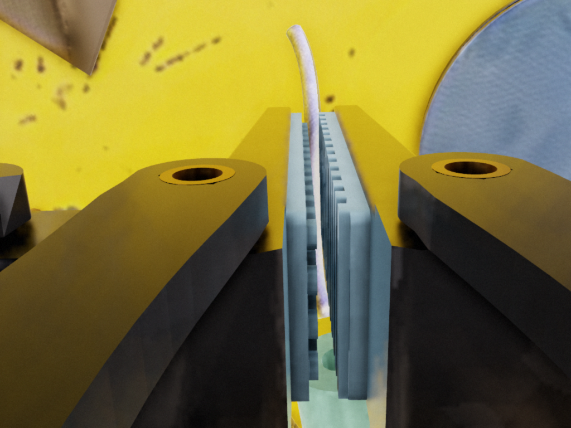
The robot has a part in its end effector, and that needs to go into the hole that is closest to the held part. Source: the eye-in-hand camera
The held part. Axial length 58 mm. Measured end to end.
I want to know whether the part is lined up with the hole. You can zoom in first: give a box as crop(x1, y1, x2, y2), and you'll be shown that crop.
crop(170, 158, 440, 428)
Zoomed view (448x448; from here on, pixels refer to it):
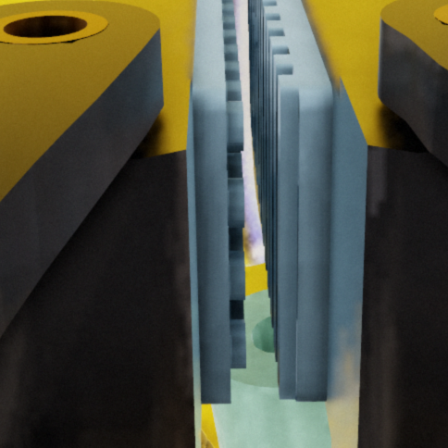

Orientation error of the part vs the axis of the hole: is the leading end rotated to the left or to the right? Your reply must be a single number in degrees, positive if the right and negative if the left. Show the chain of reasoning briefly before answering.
Leading end at [256, 266]
20 mm back along its center line: [244, 91]
If it were straight, that would be at [229, 102]
The difference has a component of 15.6 px to the right
At about 8.97 px/mm, that's 15.6 / 8.97 = 1.7 mm
Its back end leans asin(1.7 / 20) = 5° that way, so its leading end points to the left
Final answer: -5

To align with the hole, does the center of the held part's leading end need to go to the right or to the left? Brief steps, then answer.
Leading end at [256, 266], hole at [289, 331]
Gap along the axis ≈ 9.3 mm
Pushed straight in, it lands at [268, 335]
Its miss has a component of 21.8 px to the left
Scale that way ≈ 8.58 px/mm
Offset = 21.8 / 8.58 = 2.5 mm
Final answer: right

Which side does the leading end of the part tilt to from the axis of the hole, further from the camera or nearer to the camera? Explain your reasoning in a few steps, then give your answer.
If it were straight, the part would be seen about 61° from end-on
It's seen about 86° from end-on
Its back end leans 86 - 61 = 25° further from the camera, so its leading end points nearer to the camera
Final answer: nearer

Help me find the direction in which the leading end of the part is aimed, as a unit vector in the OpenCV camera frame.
[0.06, 0.99, -0.11]
